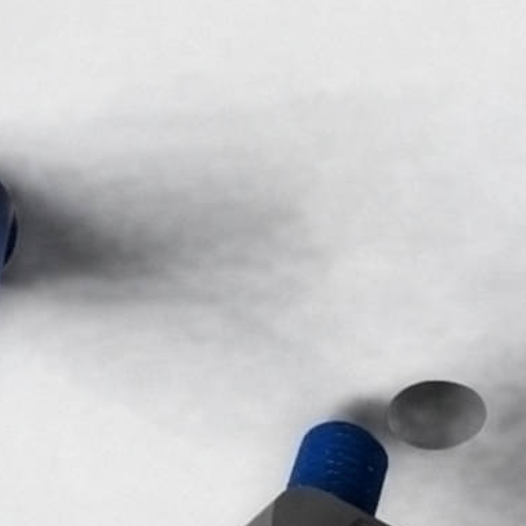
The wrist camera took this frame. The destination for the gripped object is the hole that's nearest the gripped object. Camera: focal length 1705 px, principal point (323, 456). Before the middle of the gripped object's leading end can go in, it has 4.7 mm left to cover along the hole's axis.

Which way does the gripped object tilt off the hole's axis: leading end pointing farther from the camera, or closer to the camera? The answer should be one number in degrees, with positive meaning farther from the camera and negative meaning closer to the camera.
8
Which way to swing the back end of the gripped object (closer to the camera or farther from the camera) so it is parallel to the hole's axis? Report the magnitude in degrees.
8° farther
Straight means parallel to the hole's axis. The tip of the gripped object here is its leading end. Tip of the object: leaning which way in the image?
Right
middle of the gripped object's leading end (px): (344, 454)
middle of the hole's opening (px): (436, 416)
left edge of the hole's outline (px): (387, 417)
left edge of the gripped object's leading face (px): (299, 450)
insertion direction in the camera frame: [0.01, -0.73, 0.68]
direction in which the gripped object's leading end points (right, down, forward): [0.19, -0.62, 0.76]
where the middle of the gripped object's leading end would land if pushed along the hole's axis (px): (344, 416)
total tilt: 13°
